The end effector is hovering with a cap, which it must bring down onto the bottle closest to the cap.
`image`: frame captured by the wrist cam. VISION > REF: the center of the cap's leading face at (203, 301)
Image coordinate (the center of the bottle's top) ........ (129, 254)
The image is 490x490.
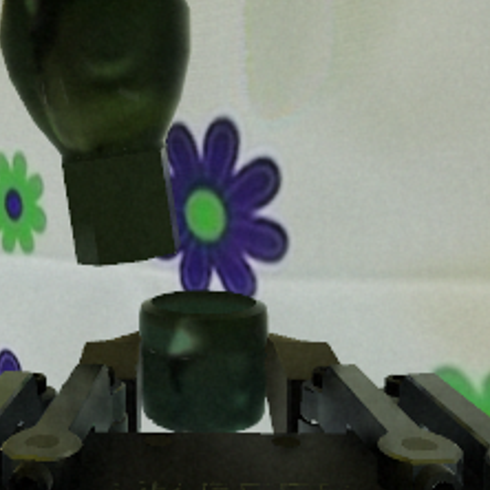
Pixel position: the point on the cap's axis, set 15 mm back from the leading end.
(203, 360)
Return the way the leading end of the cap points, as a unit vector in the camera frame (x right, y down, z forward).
[-0.01, -1.00, -0.07]
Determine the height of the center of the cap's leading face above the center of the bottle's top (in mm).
13.9 mm
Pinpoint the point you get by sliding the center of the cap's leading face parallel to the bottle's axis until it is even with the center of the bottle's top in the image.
(195, 245)
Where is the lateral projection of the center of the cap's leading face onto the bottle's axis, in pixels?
(138, 309)
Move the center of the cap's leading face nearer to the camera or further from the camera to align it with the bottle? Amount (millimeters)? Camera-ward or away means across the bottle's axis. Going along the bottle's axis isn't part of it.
Unclear from this view: probably between 3.0 mm nearer and 12.0 mm further. I'd look again from closer, or from another side.
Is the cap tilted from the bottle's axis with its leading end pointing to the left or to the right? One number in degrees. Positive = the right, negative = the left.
+8.2
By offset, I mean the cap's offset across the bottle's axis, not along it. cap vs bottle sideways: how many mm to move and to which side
16.3 mm, left
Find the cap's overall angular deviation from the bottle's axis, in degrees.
8.2 deg
